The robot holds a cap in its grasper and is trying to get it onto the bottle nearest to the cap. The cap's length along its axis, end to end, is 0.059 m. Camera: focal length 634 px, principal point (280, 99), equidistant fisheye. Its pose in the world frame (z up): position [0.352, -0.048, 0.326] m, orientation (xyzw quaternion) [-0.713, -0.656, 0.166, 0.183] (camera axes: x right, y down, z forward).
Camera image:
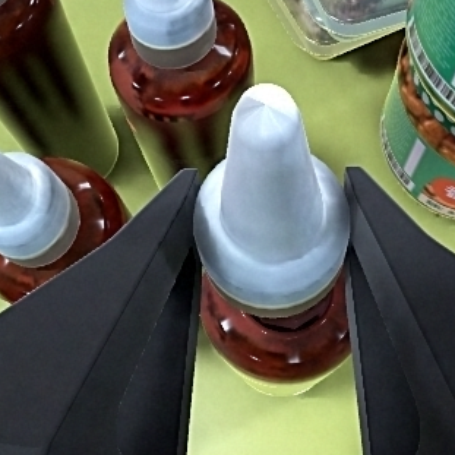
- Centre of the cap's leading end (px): (273, 249)
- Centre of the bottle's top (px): (287, 273)
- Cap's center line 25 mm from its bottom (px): (271, 207)
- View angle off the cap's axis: 16 degrees
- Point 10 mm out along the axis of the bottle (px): (288, 263)
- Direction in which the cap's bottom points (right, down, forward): [0.00, 0.49, 0.87]
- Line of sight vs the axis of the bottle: 13 degrees
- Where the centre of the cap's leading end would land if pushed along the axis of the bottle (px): (274, 279)
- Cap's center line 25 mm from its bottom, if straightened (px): (271, 208)

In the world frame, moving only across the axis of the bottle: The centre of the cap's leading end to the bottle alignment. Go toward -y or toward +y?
+y

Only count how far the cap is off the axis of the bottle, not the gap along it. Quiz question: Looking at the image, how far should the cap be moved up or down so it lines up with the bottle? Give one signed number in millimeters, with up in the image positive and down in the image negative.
+1.7 mm

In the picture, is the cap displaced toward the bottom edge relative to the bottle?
Yes

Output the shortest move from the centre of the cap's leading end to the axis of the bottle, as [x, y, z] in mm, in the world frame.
[-1.4, 3.3, 0.0]

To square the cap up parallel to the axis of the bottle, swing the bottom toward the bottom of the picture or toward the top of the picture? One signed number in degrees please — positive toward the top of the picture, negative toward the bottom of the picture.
0

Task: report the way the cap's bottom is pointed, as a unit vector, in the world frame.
[0.01, 0.00, -1.00]

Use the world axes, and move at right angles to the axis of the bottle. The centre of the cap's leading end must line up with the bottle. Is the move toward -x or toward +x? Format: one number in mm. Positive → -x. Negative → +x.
1.4

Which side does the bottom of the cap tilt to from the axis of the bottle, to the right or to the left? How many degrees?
0 degrees
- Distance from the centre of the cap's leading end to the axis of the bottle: 3.6 mm
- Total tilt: 0 degrees
